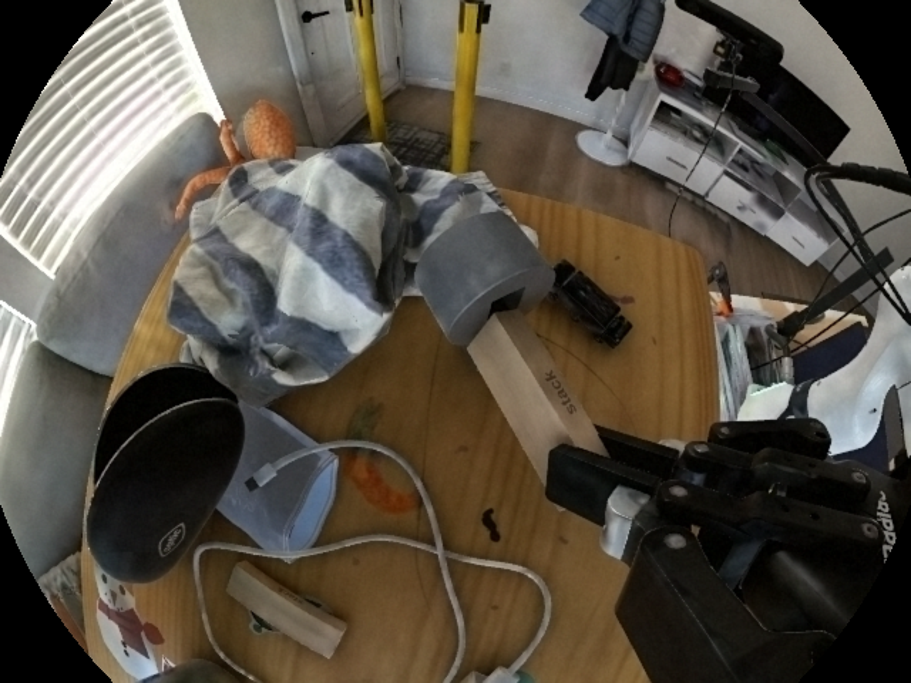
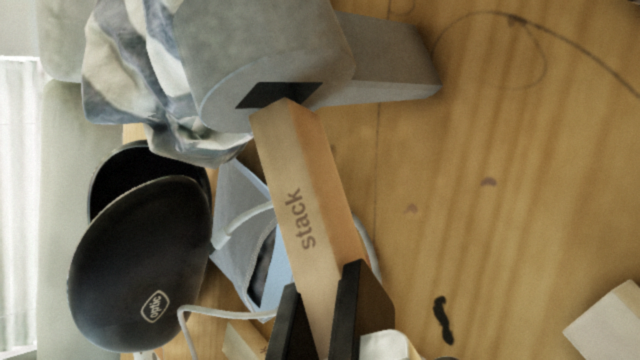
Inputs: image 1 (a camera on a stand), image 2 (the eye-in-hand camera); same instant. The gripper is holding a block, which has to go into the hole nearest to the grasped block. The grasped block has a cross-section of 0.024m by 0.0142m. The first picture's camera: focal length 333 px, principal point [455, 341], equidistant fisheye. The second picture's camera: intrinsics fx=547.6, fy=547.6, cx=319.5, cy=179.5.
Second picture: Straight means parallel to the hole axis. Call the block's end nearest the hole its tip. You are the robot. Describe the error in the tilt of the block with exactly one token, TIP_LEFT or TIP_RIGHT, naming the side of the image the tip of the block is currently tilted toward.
TIP_RIGHT
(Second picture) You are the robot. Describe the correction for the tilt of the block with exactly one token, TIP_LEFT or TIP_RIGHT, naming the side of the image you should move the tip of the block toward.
TIP_LEFT
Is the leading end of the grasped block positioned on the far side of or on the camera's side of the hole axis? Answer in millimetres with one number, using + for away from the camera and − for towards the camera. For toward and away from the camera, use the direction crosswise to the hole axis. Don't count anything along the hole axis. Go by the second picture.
9
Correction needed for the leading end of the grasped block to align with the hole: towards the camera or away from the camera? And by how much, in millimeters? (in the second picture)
9 mm towards
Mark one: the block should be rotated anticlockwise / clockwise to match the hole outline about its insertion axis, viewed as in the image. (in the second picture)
anticlockwise
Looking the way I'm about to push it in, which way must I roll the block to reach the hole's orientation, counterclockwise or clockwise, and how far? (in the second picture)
Counterclockwise, 26.8°.
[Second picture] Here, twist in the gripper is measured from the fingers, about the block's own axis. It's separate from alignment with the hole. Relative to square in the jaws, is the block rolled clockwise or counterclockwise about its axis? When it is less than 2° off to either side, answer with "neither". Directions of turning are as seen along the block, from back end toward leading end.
neither
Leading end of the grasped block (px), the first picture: [491, 328]
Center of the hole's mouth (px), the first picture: [504, 309]
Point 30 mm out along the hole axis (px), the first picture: [545, 373]
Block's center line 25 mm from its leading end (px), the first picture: [524, 381]
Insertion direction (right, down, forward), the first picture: [-0.48, -0.82, 0.32]
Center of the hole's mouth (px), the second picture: [279, 95]
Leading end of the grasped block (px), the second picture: [285, 114]
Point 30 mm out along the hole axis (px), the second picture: [313, 183]
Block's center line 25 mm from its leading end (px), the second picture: [306, 186]
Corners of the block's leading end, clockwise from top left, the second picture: [246, 115], [285, 95], [319, 114], [284, 131]
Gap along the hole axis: 3 mm
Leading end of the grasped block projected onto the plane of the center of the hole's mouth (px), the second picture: [281, 106]
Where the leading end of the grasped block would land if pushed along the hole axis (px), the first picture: [487, 322]
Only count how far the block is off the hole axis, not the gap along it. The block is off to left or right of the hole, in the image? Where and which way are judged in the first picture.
Left
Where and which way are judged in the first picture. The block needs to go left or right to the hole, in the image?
Right
